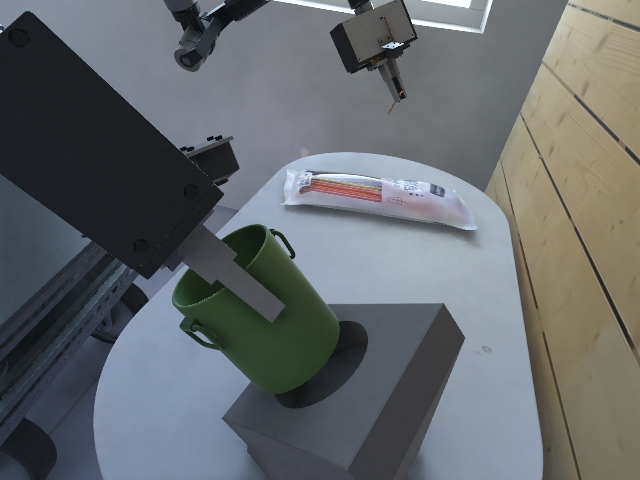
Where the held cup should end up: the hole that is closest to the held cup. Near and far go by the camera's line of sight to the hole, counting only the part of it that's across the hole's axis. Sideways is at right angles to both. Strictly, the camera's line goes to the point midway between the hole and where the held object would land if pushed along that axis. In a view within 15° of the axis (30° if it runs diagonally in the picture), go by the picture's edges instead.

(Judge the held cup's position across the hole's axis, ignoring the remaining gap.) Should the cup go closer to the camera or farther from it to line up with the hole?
Closer
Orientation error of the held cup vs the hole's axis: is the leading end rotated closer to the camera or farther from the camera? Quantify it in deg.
6° farther
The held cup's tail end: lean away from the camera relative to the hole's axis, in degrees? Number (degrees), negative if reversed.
-6
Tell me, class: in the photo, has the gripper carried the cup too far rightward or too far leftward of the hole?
It has carried it too far leftward.
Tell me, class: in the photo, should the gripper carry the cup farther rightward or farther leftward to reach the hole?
It should carry it farther rightward.
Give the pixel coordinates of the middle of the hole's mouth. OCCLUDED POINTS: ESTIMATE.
[319, 361]
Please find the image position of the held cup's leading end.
[295, 348]
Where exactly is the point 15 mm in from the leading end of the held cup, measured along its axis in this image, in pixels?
[284, 336]
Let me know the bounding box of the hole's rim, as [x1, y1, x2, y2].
[273, 320, 367, 408]
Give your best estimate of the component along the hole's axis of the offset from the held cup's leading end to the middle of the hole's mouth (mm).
8
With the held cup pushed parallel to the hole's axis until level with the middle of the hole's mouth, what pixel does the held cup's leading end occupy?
[301, 356]
